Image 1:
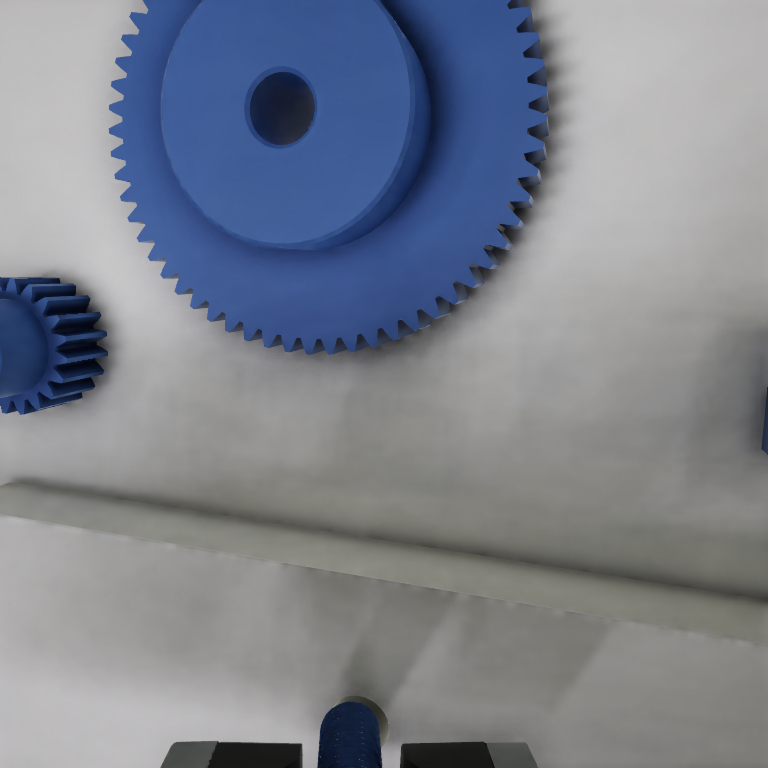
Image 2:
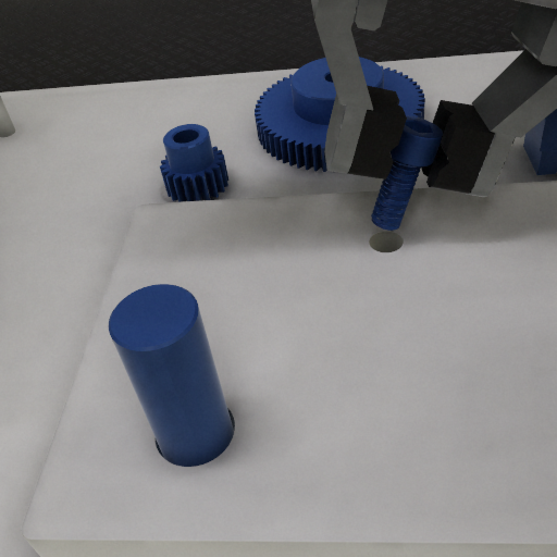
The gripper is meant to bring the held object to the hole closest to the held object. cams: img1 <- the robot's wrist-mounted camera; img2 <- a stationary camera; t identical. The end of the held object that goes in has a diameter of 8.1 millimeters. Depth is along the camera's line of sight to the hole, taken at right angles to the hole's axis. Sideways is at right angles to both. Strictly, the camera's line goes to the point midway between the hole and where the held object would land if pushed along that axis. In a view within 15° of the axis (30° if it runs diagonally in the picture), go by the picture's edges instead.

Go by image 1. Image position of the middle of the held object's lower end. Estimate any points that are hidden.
(349, 728)

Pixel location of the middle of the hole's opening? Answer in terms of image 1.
(358, 725)

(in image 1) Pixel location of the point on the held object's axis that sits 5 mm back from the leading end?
(349, 748)

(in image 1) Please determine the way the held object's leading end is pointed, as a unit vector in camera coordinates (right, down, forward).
[-0.05, -0.03, 1.00]

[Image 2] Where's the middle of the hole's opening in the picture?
(386, 241)

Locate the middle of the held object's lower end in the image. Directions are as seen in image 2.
(385, 221)

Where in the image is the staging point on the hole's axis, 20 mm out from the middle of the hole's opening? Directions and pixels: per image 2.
(386, 180)

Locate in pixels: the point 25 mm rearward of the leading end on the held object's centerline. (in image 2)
(414, 136)

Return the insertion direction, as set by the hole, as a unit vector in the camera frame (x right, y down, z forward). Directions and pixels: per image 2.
[0.11, 0.72, 0.68]

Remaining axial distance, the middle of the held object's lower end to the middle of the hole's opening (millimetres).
5 mm

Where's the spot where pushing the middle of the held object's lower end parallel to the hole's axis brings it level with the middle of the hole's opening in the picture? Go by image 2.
(385, 235)

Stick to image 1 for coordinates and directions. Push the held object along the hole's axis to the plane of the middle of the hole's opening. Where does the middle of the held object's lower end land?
(359, 708)

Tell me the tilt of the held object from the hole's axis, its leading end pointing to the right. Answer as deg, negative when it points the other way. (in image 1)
-13

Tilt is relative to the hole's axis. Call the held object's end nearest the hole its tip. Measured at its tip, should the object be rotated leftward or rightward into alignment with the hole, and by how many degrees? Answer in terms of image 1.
Rightward, 13°

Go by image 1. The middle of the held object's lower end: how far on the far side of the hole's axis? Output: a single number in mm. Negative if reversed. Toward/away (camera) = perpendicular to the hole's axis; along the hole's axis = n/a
-2

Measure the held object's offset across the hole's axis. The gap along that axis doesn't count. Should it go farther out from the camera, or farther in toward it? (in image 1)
Farther out from the camera, 2 mm.

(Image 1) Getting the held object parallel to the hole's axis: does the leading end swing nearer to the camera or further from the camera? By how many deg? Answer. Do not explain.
Nearer, 14°

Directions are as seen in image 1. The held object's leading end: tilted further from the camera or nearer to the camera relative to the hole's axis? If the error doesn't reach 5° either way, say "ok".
Further

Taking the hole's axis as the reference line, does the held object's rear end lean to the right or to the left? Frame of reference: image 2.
Right
